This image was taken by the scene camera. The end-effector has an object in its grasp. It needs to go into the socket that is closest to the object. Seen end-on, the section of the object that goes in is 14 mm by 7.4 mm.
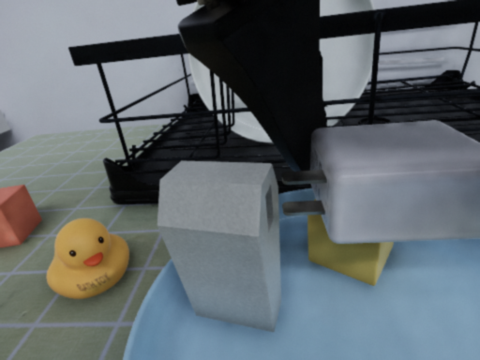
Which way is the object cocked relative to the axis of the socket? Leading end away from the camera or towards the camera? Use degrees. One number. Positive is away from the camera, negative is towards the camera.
-13
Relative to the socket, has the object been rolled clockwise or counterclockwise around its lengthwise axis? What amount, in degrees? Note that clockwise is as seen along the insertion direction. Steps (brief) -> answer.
Across its leading end, its midline runs from (282, 176) to (282, 210)
Matched to the socket, that would run from (282, 176) to (282, 210)
So it's rolled about 0°
So: 0°
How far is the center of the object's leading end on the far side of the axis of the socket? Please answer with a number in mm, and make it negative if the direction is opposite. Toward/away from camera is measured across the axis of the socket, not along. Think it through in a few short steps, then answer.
Leading end at (282, 194), socket at (269, 208)
Gap along the axis ≈ 4.0 mm
Pushed straight in, it lands at (271, 193)
Its miss has a component of 0.9 px away from the camera
Scale that way ≈ 0.6 px/mm
Offset = 0.9 / 0.6 = 1.5 mm
So: 1.5
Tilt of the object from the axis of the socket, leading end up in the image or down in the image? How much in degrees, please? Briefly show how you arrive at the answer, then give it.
Leading end at (282, 194)
50 mm back along its center line: (430, 186)
If it were straight, that would be at (447, 204)
The difference has a component of 18.3 px up in the image
At about 3.12 px/mm, that's 18.3 / 3.12 = 5.9 mm
Its rear end leans asin(5.9 / 50) = 7° that way, so its leading end points down in the image
So: Down, 7°
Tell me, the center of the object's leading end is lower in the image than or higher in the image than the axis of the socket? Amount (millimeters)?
Higher, 5.3 mm
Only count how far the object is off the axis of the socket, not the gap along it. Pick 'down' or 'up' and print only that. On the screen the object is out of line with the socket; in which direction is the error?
up
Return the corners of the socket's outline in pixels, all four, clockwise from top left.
(271, 183), (273, 218), (268, 233), (265, 196)
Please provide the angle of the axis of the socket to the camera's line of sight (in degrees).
78°
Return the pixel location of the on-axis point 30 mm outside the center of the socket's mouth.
(361, 215)
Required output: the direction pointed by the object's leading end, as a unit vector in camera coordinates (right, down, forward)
[-1.00, 0.05, 0.08]
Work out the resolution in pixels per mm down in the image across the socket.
2.8
